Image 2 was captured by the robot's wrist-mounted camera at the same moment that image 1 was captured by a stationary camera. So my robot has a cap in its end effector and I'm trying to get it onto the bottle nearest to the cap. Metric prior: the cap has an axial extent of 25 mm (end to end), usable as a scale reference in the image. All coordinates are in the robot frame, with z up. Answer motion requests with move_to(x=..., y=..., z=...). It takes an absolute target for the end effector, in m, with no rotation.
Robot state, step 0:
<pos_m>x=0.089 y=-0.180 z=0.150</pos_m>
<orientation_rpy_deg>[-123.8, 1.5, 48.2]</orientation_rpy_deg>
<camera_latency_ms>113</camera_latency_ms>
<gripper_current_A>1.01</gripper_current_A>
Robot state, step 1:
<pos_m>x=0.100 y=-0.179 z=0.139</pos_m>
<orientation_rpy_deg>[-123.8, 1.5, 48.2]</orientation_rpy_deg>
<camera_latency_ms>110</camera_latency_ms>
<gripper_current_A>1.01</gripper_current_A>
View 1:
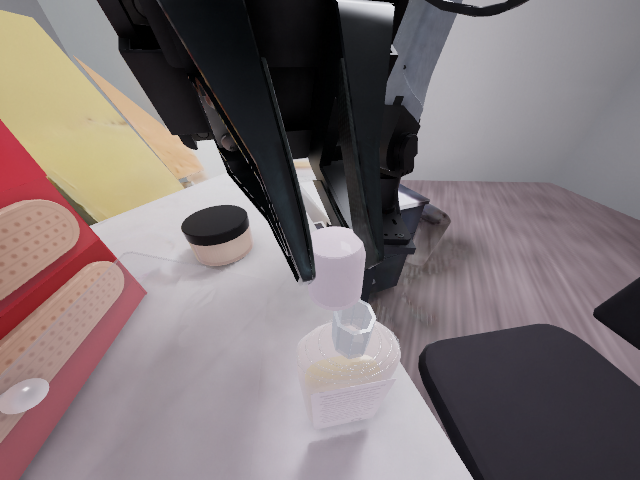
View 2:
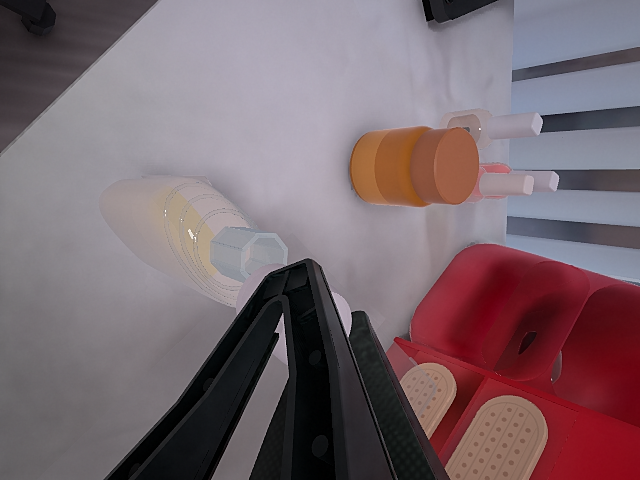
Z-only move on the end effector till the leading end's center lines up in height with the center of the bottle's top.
move_to(x=0.100, y=-0.179, z=0.132)
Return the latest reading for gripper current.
1.01 A
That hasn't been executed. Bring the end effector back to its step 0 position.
move_to(x=0.089, y=-0.180, z=0.150)
